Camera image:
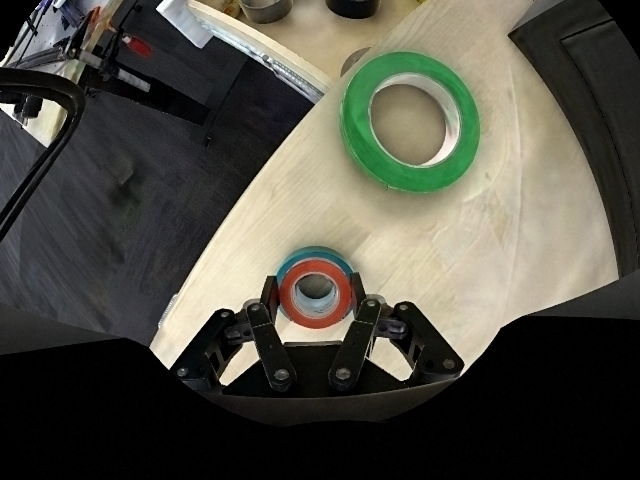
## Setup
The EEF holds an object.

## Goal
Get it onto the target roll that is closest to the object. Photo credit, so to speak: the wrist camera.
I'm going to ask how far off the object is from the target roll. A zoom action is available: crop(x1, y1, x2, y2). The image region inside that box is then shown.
crop(230, 190, 420, 380)
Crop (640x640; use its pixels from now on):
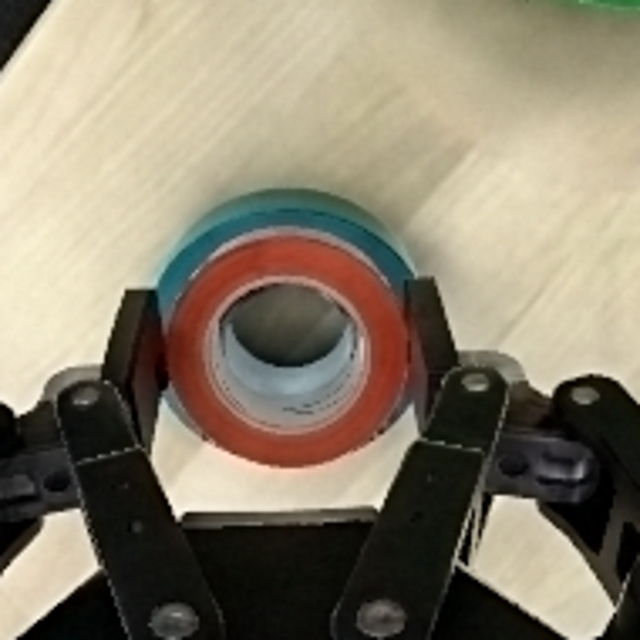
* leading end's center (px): (288,334)
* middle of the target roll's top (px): (288,347)
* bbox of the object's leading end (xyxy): [177, 226, 399, 437]
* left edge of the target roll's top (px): (143,340)
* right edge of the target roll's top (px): (432,351)
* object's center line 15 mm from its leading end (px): (286,350)
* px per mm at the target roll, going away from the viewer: 3.6
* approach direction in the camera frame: [0.00, -0.25, 0.97]
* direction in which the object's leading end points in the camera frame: [0.00, -0.04, 1.00]
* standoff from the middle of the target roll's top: 0.0092 m
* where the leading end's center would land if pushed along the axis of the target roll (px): (288,318)
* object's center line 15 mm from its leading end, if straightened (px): (287,363)

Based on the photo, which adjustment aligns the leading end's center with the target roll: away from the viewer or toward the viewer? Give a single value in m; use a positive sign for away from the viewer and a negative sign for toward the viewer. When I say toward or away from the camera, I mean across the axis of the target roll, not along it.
0.0082

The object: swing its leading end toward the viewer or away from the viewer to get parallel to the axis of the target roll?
toward

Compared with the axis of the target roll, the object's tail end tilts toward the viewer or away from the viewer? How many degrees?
toward, 12°
